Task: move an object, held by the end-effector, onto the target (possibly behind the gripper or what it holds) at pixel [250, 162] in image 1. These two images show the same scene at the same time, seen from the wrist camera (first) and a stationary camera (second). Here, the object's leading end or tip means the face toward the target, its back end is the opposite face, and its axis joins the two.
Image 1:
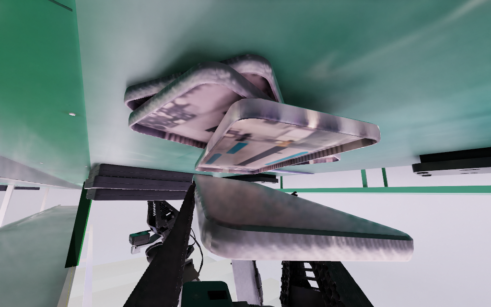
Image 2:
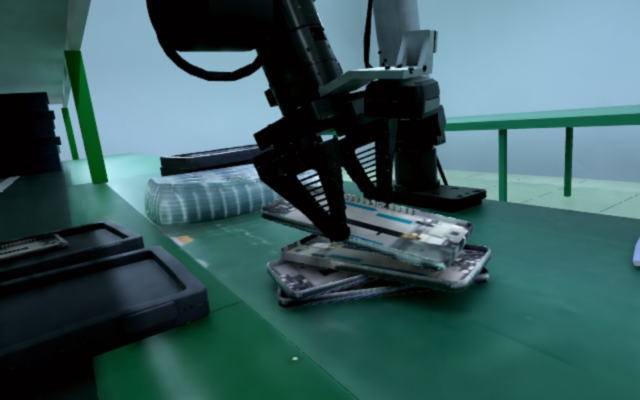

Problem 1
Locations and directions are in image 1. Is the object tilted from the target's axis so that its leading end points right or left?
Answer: Right
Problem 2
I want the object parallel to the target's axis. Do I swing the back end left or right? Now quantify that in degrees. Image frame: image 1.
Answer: Right, 8 deg
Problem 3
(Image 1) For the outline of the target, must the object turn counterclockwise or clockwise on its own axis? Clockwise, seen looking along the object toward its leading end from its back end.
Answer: Clockwise
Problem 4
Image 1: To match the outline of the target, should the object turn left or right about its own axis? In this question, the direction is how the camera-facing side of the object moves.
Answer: Right
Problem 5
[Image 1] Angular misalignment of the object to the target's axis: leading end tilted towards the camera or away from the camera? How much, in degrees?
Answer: Towards, 8 deg
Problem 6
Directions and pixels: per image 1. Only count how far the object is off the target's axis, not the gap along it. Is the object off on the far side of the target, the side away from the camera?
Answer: No
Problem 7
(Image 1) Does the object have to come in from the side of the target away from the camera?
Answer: No
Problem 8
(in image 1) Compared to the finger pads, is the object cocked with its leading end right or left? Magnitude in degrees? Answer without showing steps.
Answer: 0 deg
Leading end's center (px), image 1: (248, 189)
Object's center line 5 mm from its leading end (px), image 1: (247, 195)
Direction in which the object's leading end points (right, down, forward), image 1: [0.16, -0.98, 0.09]
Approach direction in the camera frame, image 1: [0.02, -0.97, 0.23]
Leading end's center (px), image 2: (360, 224)
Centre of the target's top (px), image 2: (377, 248)
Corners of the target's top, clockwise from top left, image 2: (274, 251), (325, 227), (493, 246), (463, 283)
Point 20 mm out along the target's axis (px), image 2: (375, 226)
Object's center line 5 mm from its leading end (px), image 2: (361, 219)
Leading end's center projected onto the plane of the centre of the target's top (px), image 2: (362, 249)
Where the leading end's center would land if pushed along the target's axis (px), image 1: (249, 159)
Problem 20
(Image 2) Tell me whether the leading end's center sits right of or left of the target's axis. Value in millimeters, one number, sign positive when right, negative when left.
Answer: -12.3
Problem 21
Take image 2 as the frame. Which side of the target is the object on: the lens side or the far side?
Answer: the far side
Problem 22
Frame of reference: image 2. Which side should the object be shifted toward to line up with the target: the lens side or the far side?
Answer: the lens side
